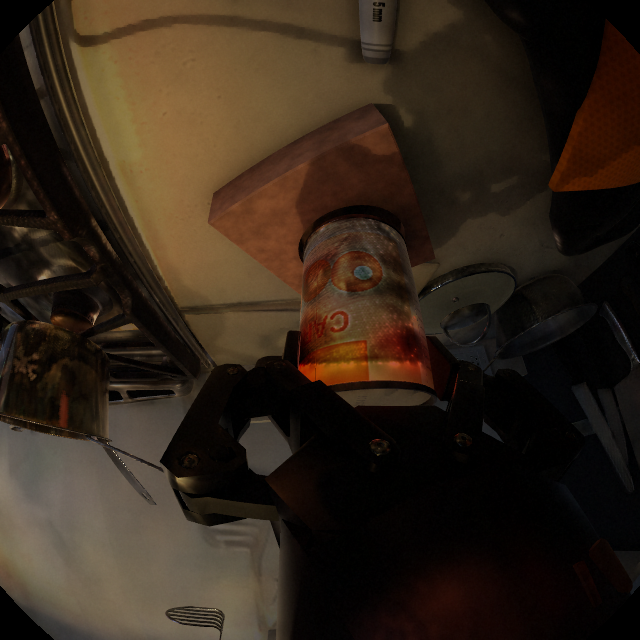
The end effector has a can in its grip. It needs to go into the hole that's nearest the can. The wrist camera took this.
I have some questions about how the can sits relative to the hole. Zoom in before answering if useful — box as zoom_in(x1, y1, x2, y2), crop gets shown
zoom_in(240, 110, 550, 420)
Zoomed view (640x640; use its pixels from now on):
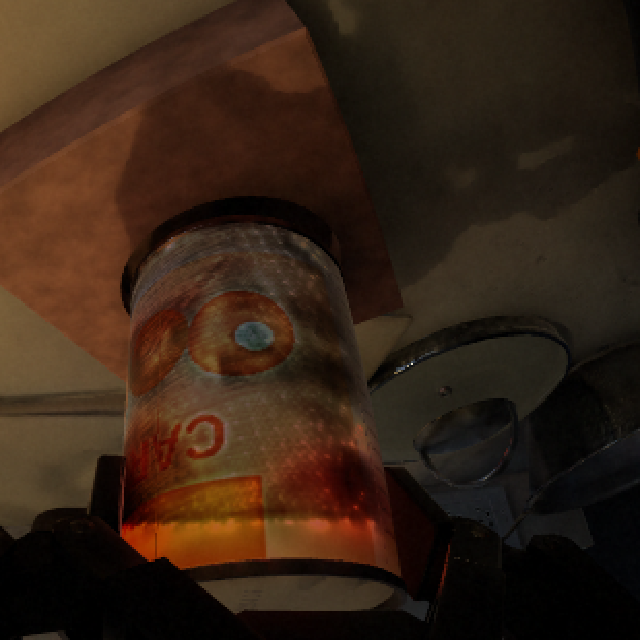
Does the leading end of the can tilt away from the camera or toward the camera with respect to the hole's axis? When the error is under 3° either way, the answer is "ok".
Away
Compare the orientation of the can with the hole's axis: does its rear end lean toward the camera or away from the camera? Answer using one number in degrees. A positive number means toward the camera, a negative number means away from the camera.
6
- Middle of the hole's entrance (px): [233, 282]
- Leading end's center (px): [238, 299]
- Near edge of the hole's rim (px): [210, 201]
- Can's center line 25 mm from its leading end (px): [243, 355]
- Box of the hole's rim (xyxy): [120, 196, 340, 347]
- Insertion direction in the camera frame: [-0.13, -0.88, 0.45]
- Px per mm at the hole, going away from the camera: 1.8
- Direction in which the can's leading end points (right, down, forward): [0.01, -0.85, 0.52]
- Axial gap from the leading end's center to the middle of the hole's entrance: 8 mm
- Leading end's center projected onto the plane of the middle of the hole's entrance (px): [233, 281]
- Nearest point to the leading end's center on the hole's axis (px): [237, 299]
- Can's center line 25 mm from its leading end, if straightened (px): [253, 357]
